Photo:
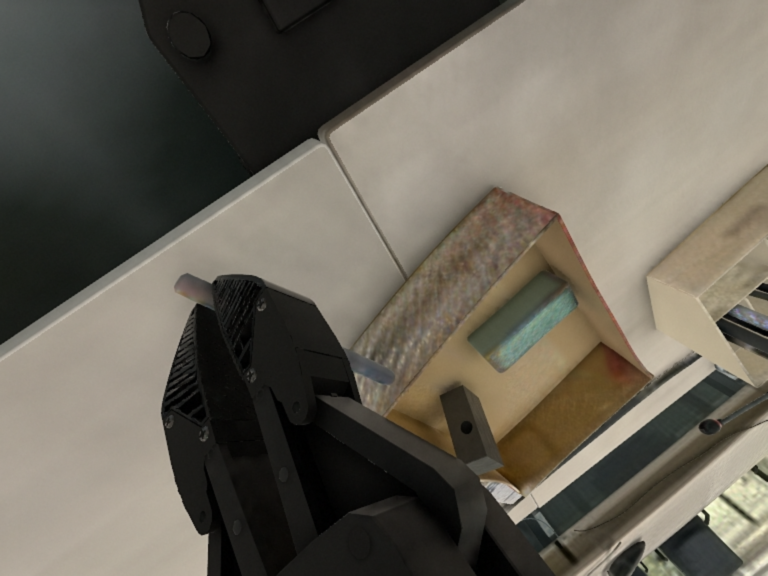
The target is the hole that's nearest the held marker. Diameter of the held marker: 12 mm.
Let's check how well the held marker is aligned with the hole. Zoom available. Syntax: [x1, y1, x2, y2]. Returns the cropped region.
[340, 280, 570, 510]
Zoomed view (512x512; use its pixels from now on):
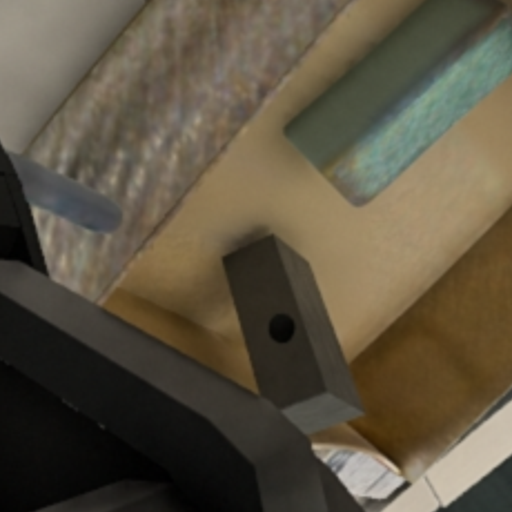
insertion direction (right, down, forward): [0.59, 0.54, 0.61]
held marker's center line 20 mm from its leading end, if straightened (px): (74, 195)
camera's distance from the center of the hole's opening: 36.4 cm
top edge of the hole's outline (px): (279, 313)
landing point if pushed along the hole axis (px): (298, 339)
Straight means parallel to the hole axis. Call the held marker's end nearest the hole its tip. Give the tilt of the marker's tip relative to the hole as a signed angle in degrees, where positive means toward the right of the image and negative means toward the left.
+7°
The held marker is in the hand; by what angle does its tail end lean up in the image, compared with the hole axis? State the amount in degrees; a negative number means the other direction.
-2
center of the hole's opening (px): (281, 328)
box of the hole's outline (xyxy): [268, 313, 295, 343]
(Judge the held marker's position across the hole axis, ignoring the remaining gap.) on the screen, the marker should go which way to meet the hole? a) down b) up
b
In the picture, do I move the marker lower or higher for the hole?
Move it higher in the picture.
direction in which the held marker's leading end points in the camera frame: [0.68, 0.46, 0.57]
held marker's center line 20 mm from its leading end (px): (68, 199)
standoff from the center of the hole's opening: 142.1 mm
